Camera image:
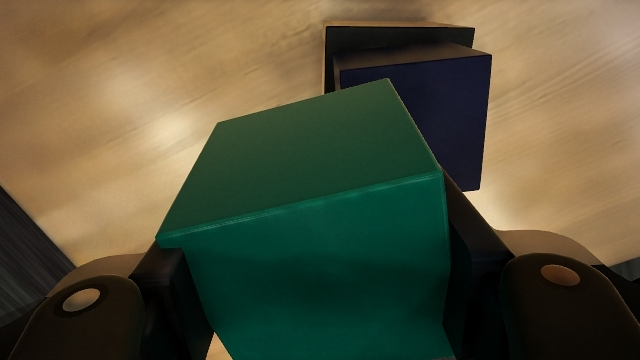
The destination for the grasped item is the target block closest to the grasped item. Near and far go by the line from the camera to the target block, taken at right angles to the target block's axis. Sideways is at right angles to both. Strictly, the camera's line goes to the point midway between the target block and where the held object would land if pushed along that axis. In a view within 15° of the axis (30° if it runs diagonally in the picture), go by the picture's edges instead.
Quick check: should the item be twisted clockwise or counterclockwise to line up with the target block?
clockwise

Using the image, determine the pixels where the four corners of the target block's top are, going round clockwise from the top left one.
(338, 69), (494, 53), (481, 191), (348, 204)

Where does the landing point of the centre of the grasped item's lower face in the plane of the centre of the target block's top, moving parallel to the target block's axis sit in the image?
(321, 140)

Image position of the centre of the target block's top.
(415, 135)

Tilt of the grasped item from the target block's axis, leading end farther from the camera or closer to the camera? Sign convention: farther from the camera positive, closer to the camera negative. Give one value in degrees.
-6

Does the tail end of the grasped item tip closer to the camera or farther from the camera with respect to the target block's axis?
farther

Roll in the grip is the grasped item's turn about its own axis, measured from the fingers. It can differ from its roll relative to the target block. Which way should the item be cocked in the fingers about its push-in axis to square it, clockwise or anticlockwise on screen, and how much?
clockwise, 11°

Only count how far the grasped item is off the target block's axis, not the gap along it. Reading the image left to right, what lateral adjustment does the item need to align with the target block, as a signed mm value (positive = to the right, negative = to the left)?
+30.5 mm

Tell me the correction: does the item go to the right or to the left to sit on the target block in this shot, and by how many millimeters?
To the right, 30.5 millimeters

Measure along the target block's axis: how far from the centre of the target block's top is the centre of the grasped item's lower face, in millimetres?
29.3 mm

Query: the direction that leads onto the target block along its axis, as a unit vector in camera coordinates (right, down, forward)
[-0.02, -0.43, 0.90]

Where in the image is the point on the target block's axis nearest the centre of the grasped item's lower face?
(441, 168)

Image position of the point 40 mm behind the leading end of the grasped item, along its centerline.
(329, 286)

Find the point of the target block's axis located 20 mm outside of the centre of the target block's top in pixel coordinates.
(431, 156)

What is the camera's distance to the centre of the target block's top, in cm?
13.4 cm

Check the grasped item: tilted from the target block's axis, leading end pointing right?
yes

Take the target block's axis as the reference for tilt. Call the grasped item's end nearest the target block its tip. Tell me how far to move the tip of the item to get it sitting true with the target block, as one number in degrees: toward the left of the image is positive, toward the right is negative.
3°

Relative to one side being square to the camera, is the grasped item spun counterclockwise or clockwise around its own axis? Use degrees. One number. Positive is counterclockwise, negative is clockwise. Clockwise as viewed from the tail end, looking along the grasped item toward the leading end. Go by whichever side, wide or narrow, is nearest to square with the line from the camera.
+12
